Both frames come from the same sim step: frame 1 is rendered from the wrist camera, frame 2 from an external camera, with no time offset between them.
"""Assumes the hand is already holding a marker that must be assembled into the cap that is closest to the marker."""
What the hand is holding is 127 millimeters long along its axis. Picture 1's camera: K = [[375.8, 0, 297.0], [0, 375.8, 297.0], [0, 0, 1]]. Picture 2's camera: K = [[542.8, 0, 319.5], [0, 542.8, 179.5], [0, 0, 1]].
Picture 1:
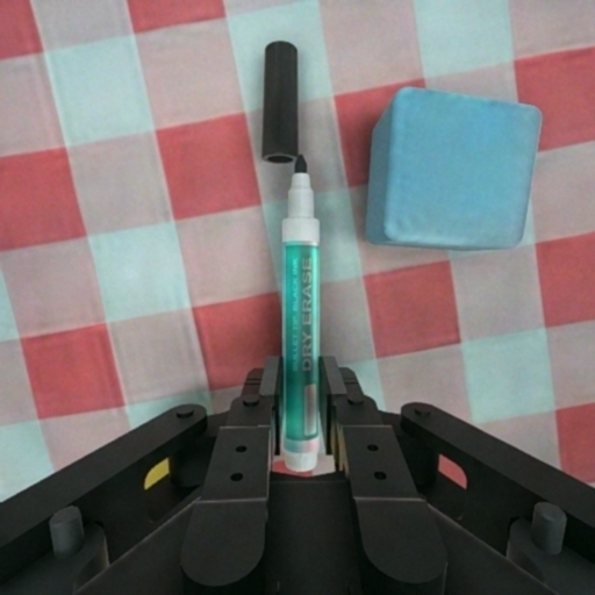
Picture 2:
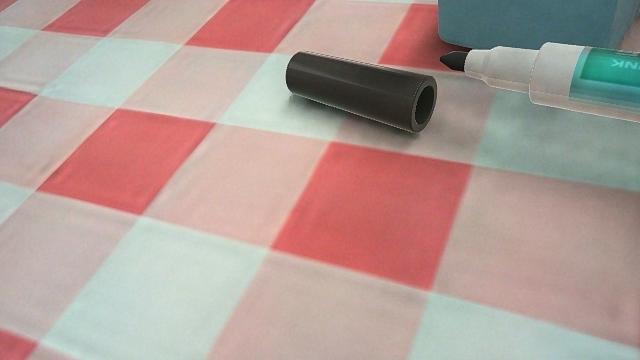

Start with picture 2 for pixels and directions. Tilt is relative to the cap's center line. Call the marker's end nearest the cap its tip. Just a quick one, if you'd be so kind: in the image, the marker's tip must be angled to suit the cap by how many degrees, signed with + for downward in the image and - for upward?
-3°
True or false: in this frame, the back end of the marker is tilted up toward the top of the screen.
True
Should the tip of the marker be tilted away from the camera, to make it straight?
No
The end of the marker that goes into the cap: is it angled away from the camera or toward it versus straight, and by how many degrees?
Away from the camera, 2°
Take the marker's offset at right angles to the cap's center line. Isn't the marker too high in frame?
Yes
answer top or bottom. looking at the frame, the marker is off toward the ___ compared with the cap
top
